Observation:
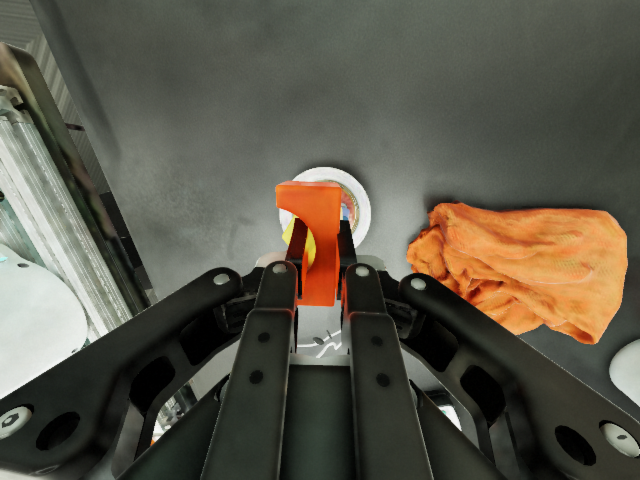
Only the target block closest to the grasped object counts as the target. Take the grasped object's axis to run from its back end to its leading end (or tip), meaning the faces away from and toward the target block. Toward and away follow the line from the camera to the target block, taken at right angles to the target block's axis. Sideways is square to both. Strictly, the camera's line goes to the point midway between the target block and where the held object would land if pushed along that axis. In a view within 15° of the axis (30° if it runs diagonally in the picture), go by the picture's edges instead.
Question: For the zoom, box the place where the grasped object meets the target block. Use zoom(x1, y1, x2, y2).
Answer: zoom(250, 150, 420, 320)
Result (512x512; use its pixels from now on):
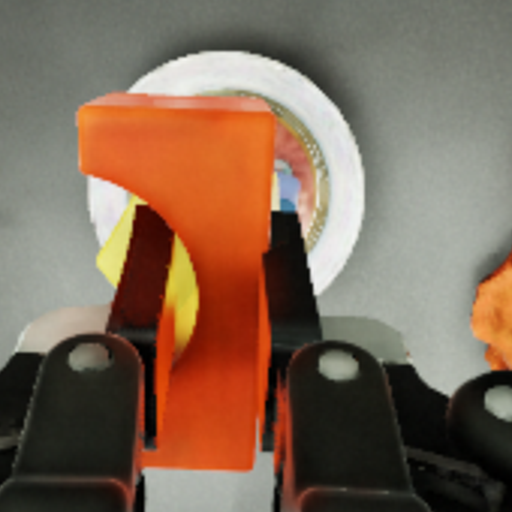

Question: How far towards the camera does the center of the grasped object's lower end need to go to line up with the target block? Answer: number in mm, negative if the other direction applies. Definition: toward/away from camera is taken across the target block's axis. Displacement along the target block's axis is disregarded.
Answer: -5.3

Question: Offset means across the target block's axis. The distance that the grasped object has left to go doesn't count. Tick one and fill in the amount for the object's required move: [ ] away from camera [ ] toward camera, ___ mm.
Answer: Away from camera, 5.3 mm

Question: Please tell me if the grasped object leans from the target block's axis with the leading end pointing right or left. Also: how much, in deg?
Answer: 6 deg left

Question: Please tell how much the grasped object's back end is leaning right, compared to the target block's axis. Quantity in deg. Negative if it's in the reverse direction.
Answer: +6

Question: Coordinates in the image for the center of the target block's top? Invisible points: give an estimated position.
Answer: [187, 259]

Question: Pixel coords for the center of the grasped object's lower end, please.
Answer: [182, 252]

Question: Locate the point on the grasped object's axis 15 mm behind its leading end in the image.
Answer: [177, 276]

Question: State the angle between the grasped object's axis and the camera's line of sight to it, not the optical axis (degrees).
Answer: 16

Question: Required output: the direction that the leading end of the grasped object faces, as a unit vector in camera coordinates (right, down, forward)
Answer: [0.02, -0.30, 0.95]

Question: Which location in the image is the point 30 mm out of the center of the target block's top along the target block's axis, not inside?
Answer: [160, 305]

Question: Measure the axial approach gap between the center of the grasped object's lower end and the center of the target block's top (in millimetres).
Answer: 14.1

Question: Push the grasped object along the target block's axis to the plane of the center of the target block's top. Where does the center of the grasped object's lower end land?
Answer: [193, 235]

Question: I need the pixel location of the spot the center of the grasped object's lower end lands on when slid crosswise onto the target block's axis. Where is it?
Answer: [176, 278]
